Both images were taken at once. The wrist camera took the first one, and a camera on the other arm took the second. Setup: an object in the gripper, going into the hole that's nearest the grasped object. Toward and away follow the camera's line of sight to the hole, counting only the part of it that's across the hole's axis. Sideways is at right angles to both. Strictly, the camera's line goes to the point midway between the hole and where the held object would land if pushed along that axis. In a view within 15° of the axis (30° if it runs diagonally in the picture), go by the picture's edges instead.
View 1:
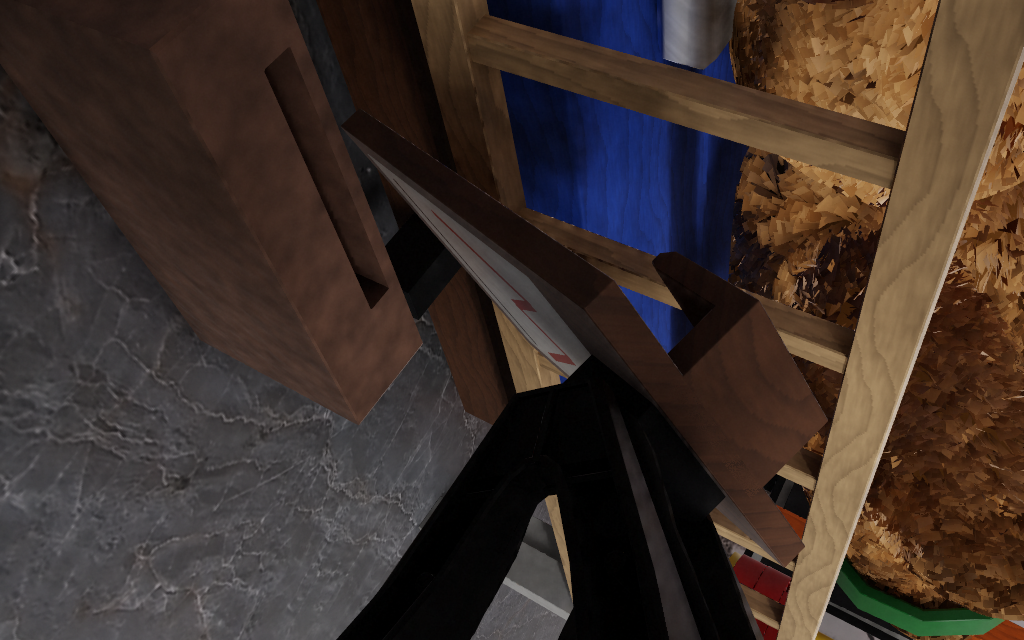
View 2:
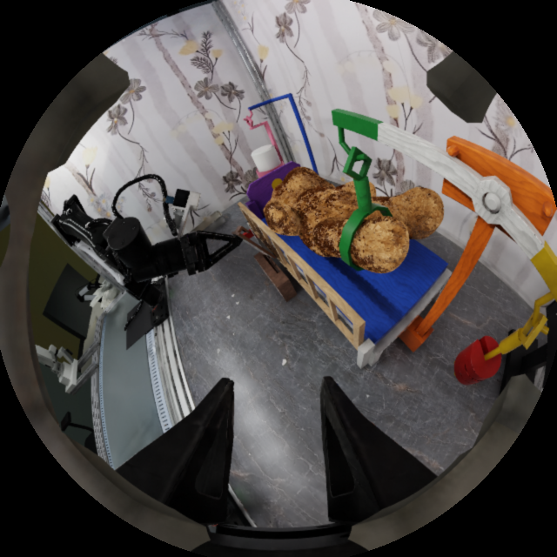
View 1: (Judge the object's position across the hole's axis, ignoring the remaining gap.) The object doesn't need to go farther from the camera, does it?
No, it doesn't.
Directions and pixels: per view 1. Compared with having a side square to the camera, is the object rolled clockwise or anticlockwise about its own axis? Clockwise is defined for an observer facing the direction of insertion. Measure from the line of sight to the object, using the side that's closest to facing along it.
clockwise
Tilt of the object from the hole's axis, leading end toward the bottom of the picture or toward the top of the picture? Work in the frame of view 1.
up
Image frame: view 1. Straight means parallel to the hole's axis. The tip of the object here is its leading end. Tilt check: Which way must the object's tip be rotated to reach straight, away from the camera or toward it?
The tip must be rotated 28° toward the camera.
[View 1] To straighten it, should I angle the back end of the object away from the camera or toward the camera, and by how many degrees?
Away from the camera, 28 degrees
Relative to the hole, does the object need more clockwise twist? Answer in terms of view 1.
Yes.
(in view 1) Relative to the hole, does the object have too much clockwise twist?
No.
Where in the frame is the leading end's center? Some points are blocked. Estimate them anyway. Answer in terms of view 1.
[454, 239]
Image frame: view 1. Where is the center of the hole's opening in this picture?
[336, 196]
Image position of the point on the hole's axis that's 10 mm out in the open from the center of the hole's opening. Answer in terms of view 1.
[372, 211]
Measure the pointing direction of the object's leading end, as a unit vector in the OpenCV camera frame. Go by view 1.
[-0.48, -0.41, 0.78]
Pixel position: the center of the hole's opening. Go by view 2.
[270, 263]
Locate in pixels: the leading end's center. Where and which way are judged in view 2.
[269, 255]
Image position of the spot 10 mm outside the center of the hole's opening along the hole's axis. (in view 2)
[269, 260]
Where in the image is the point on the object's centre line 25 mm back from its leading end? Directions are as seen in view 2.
[259, 248]
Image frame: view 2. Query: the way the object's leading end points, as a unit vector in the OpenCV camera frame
[0.75, 0.46, 0.47]
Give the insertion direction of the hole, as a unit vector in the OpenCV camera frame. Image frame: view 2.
[0.34, 0.57, 0.75]
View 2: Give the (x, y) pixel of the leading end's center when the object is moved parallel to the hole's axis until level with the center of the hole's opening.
[273, 263]
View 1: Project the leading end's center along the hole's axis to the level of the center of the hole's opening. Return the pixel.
[356, 199]
